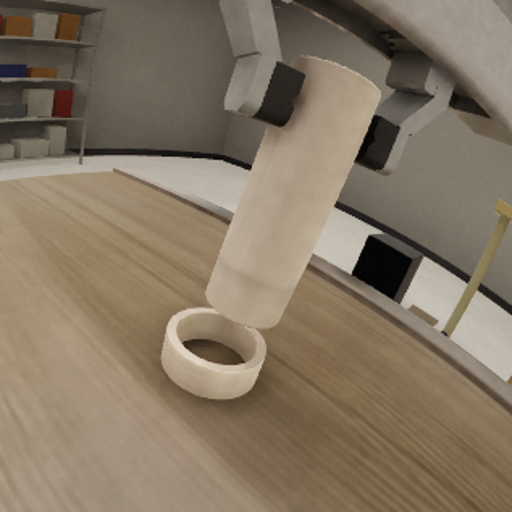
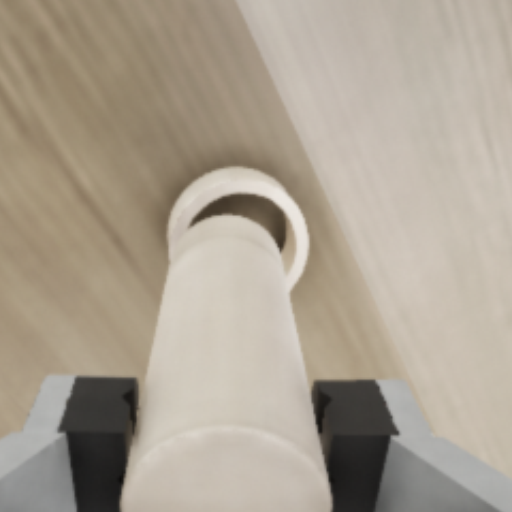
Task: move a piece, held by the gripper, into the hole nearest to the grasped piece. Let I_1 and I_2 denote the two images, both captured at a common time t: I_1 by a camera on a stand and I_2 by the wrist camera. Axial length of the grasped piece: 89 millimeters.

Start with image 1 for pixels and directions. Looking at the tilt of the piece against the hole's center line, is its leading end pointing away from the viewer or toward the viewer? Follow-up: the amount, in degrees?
toward, 3°
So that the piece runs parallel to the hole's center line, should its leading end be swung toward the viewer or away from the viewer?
away
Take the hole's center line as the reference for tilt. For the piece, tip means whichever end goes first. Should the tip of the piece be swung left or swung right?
It should be swung right.
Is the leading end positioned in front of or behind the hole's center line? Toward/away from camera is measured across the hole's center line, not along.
behind
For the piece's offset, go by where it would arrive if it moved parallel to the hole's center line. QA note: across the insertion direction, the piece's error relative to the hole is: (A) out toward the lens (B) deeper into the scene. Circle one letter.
B
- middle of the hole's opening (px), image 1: (217, 336)
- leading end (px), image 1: (242, 306)
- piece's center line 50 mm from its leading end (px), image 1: (295, 180)
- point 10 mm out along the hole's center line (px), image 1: (224, 315)
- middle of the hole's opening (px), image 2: (239, 250)
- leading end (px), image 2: (225, 269)
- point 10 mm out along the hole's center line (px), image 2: (244, 263)
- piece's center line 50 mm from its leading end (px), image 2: (227, 366)
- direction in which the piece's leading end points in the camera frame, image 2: [0.01, -0.51, 0.86]
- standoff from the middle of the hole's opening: 15.1 mm
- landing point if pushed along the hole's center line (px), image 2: (220, 249)
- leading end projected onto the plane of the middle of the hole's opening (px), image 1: (231, 338)
